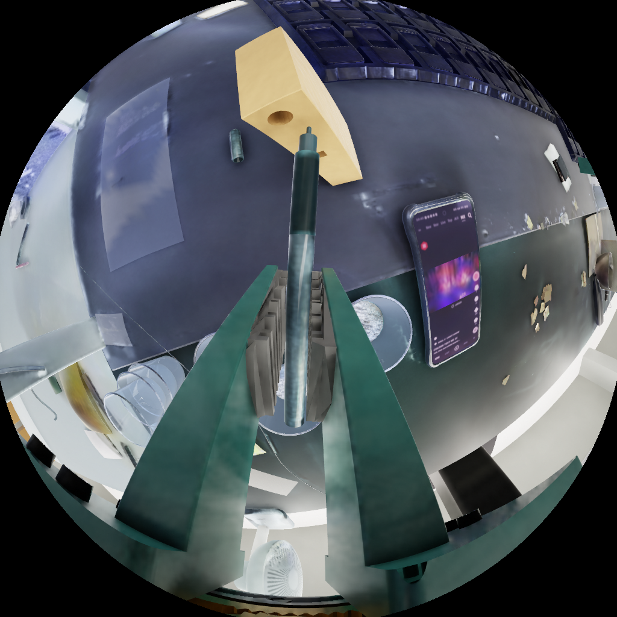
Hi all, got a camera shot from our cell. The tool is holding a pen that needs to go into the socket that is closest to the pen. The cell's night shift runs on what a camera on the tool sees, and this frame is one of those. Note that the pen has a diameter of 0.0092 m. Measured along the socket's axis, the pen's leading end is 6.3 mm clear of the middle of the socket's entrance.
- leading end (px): (309, 126)
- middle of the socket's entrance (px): (280, 118)
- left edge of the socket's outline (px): (267, 121)
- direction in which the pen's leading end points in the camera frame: [0.05, -0.97, -0.22]
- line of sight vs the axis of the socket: 51°
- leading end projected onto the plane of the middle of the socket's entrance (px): (306, 115)
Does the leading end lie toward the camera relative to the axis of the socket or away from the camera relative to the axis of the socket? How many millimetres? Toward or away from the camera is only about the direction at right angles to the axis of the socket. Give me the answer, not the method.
2 mm away
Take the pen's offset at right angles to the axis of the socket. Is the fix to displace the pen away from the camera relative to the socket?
No
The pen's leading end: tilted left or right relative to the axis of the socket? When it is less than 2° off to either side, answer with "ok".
right
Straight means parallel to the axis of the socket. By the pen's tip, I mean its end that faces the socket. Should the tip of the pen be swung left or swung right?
It should be swung left.
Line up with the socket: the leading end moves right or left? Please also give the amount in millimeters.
10 mm left
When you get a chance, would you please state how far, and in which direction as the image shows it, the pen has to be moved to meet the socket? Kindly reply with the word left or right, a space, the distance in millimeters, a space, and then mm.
left 10 mm
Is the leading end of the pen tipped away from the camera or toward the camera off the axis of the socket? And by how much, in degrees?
0°
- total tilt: 14°
